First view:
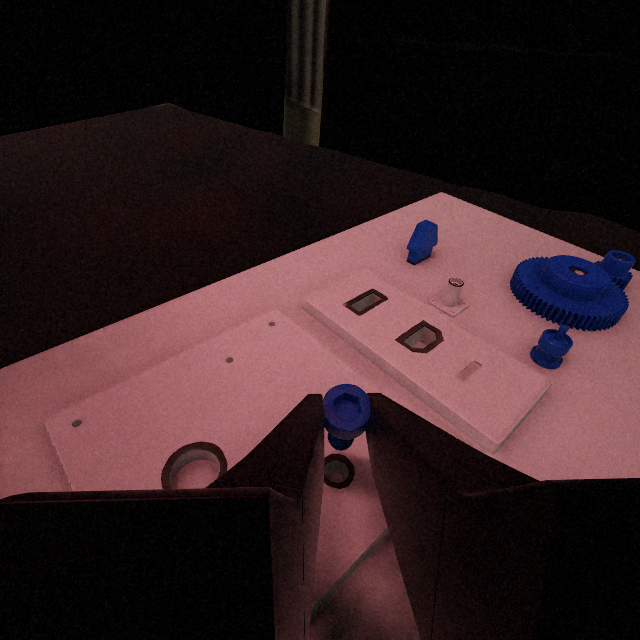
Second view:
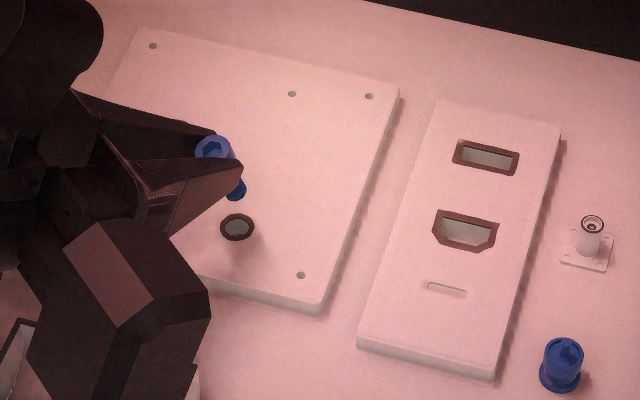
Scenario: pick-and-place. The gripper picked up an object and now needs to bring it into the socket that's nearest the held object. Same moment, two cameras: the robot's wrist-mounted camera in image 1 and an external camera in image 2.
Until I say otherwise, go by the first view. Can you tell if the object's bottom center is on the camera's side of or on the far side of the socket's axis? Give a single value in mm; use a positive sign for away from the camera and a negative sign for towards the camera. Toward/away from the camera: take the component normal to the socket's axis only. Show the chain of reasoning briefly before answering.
The first view: bottom at [340, 437], socket at [336, 470]
The second view: bottom at [236, 191], socket at [236, 226]
Let g be the gap along the axis, d the offset away from the first view's camera, and s the offset to the right in the first view
s ≈ -0.5 mm
In the first view it looks 9.9 mm out along the axis: 0.48 g + 0.88 d = 9.9
In the second view it looks 0.3 mm across the axis (right is positive): 0.96 d + 0.29 s = 0.3
Solving: g = 19.8 mm, d = 0.5 mm
=> 0.5
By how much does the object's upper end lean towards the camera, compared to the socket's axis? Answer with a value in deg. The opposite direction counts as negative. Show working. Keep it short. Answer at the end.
Bottom at [340, 437]
20 mm back along its center line: [344, 416]
If it were straight, that would be at [346, 398]
The difference has a component of 16.8 px towards the camera
At about 2.9 px/mm, that's 16.8 / 2.9 = 5.8 mm
Its upper end leans asin(5.8 / 20) = 17° that way, so its bottom points away from the camera
=> 17
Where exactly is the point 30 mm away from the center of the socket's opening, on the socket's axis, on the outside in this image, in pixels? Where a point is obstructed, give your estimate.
[345, 420]
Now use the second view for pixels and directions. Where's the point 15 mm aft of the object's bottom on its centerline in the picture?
[223, 170]
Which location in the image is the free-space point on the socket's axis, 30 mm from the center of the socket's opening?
[234, 175]
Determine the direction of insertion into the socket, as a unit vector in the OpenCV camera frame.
[-0.01, 0.62, 0.79]
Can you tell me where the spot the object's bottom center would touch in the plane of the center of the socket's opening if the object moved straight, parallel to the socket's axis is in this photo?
[237, 225]
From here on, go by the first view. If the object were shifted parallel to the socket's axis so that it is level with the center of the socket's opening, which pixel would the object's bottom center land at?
[335, 469]
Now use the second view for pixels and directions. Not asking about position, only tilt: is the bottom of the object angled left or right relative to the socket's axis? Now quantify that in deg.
16° right
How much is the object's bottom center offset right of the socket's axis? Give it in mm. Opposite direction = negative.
0.3
